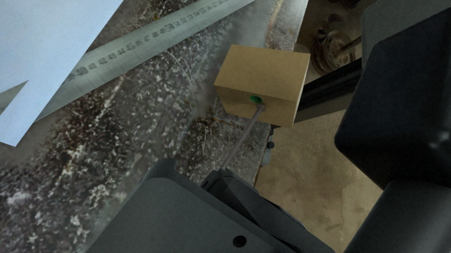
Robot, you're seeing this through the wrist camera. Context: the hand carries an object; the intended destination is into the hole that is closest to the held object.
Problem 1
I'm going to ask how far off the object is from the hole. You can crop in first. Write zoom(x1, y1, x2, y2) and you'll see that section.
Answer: zoom(210, 70, 310, 170)
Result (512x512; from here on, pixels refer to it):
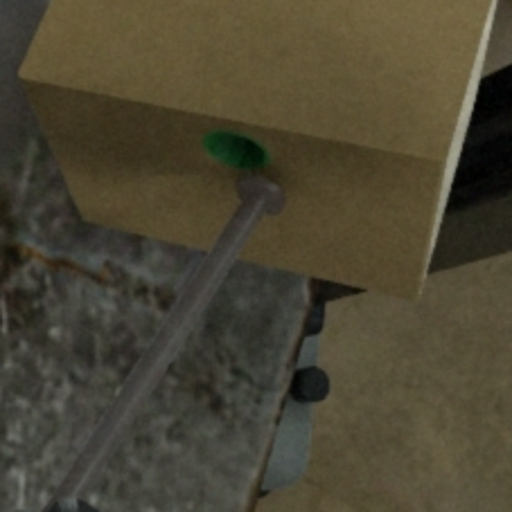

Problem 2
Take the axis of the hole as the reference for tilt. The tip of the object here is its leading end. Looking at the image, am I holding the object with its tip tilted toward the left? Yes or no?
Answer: No

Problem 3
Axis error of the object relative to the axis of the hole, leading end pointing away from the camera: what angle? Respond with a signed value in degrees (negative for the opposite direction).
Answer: 1

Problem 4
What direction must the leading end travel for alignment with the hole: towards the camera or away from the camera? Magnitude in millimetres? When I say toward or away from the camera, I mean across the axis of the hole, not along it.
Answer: 4.6 mm towards

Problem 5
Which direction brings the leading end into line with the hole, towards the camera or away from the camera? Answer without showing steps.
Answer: Towards
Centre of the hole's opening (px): (235,150)
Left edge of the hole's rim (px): (206,140)
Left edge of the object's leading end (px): (241,174)
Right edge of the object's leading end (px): (289,200)
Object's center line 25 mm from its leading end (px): (194,298)
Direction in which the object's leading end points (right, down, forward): [0.53, -0.79, 0.31]
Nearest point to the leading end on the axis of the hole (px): (231,162)
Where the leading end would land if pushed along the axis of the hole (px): (269,175)
